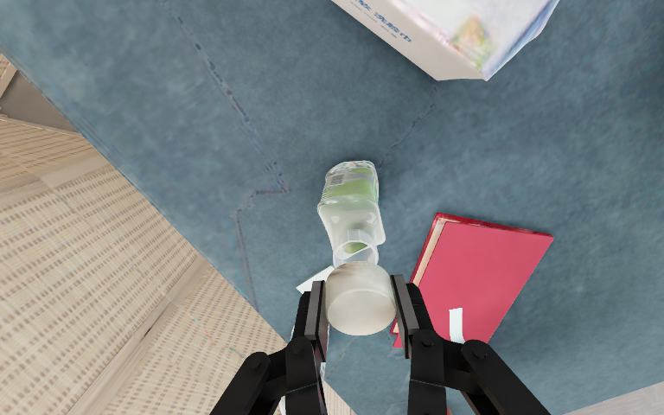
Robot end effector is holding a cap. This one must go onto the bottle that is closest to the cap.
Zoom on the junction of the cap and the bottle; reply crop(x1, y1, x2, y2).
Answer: crop(290, 180, 460, 350)
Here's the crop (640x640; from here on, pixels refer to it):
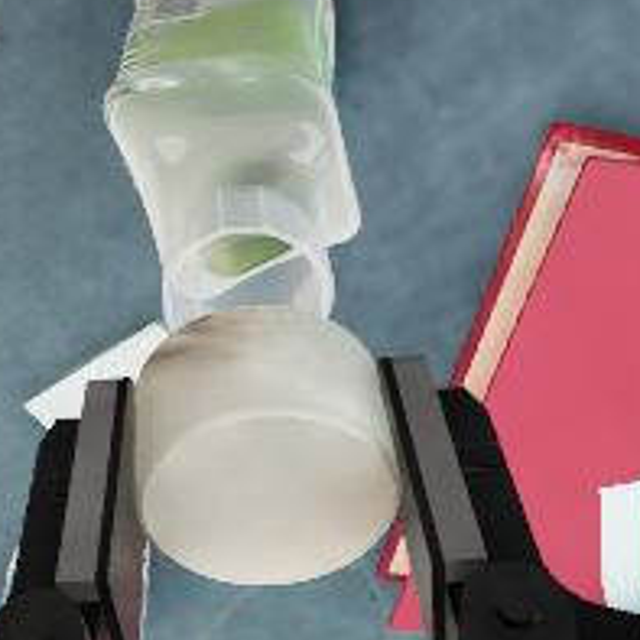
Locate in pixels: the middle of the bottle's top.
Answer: (246, 298)
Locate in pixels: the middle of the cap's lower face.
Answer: (256, 398)
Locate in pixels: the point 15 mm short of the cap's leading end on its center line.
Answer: (265, 476)
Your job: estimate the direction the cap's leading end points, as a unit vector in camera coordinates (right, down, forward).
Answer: [0.00, -0.50, 0.86]
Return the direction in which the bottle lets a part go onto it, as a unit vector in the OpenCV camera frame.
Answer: [0.02, -0.40, 0.92]
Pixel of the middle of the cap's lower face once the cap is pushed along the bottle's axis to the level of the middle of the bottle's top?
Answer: (242, 270)
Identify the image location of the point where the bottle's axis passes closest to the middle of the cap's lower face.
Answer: (261, 431)
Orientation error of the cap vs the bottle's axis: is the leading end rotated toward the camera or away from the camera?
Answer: toward
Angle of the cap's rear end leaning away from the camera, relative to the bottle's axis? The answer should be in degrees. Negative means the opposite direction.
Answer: 7
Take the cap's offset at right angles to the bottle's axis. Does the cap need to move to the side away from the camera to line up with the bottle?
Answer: Yes
